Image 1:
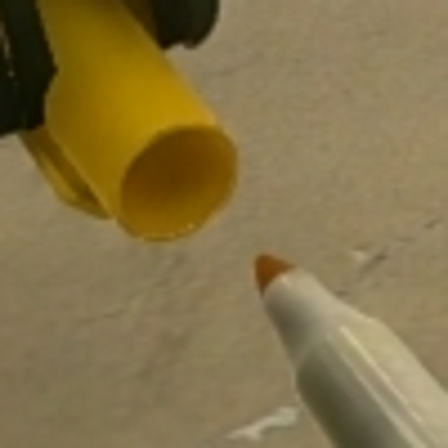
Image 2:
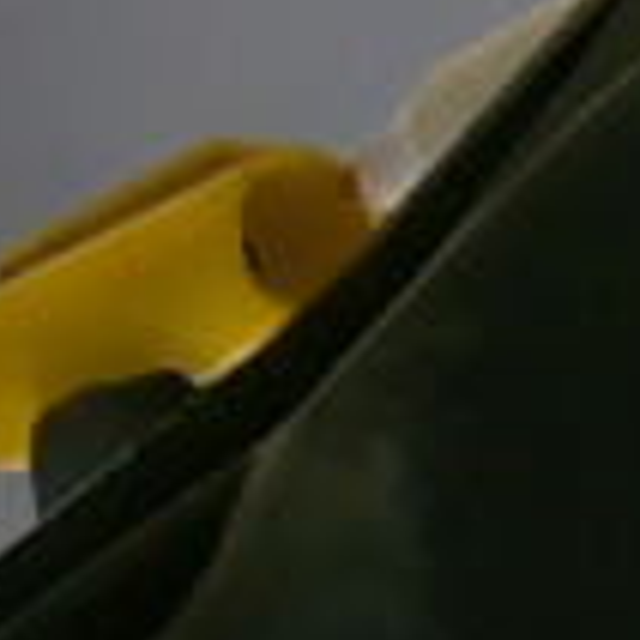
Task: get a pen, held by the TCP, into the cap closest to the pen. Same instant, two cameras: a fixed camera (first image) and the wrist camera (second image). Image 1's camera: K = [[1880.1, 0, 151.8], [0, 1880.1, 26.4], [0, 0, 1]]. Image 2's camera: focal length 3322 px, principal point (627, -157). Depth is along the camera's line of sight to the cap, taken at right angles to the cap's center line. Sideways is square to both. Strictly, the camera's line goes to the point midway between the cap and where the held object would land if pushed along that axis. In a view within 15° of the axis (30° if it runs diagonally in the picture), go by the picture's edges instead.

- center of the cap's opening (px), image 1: (176, 183)
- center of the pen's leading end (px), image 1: (260, 258)
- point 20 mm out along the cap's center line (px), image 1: (297, 340)
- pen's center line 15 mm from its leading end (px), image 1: (359, 384)
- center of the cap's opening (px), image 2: (306, 232)
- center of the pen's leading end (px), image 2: (343, 194)
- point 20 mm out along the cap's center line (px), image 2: (491, 140)
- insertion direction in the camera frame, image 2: [-0.58, 0.34, 0.74]
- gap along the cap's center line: 0.0092 m
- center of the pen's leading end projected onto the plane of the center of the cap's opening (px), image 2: (263, 235)
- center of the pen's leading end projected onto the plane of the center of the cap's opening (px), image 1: (207, 191)
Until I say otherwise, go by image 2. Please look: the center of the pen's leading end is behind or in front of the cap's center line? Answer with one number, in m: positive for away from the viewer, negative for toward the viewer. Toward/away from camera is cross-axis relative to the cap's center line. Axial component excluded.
-0.0028
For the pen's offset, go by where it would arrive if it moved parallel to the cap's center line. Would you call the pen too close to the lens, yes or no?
Yes
